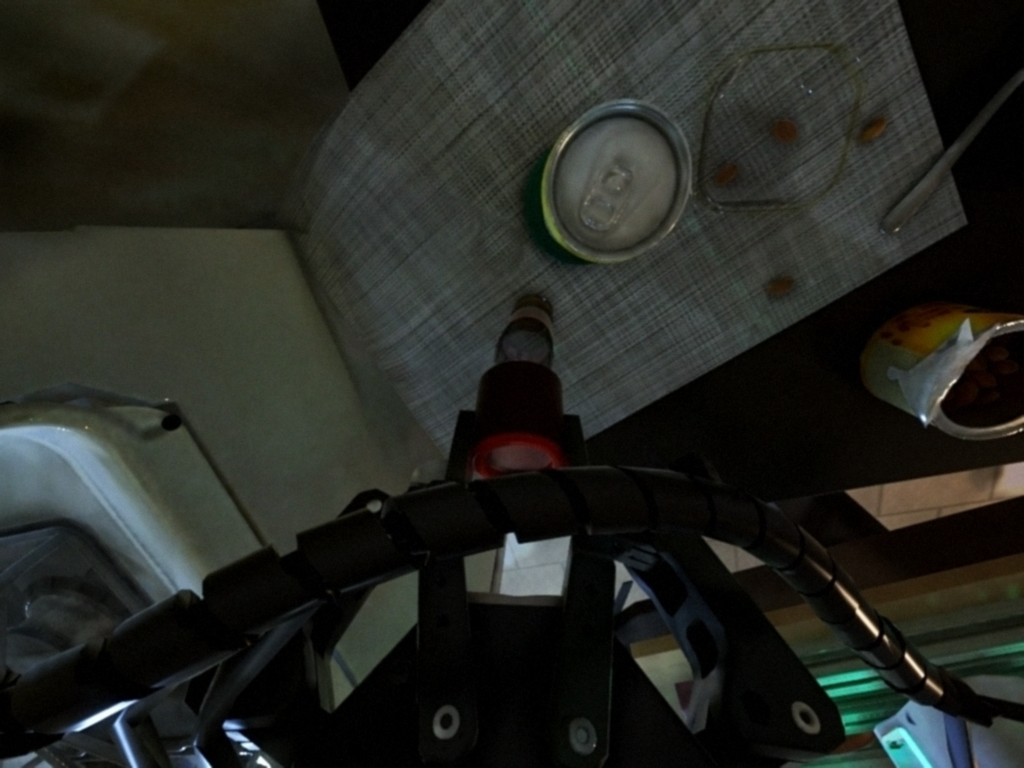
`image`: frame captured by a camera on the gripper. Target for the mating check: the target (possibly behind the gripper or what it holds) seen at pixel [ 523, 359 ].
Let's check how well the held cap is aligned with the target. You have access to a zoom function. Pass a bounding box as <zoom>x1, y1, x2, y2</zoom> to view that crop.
<zoom>390, 300, 640, 550</zoom>
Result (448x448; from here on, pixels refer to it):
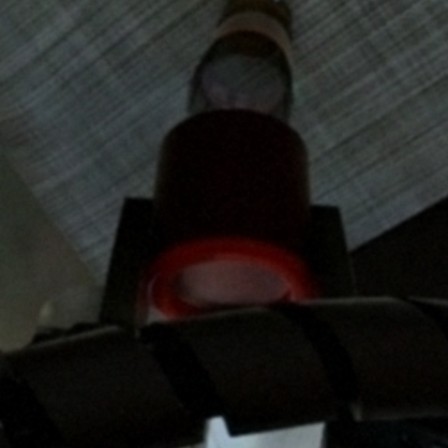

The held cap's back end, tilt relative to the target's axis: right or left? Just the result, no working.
Right

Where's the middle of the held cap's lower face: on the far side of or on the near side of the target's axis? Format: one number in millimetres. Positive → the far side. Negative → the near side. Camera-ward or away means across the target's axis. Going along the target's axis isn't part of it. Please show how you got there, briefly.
Leading end at (232, 162), target at (239, 106)
Gap along the axis ≈ 38.3 mm
Pushed straight on, it lands at (240, 113)
Its miss has a component of 6.9 px to the far side
Scale that way ≈ 3.1 px/mm
Offset = 6.9 / 3.1 = 2.2 mm
Answer: 2.2

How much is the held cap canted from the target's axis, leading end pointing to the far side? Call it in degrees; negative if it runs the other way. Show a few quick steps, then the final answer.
Leading end at (232, 162)
30 mm back along its center line: (231, 263)
If it were straight, that would be at (223, 217)
The difference has a component of 50.9 px to the far side
At about 4.01 px/mm, that's 50.9 / 4.01 = 12.7 mm
Its back end leans asin(12.7 / 30) = 25° that way, so its leading end points to the near side
Answer: -25

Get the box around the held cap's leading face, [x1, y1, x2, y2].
[157, 107, 308, 208]

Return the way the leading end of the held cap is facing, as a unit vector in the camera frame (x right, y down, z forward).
[0.02, -0.74, 0.67]
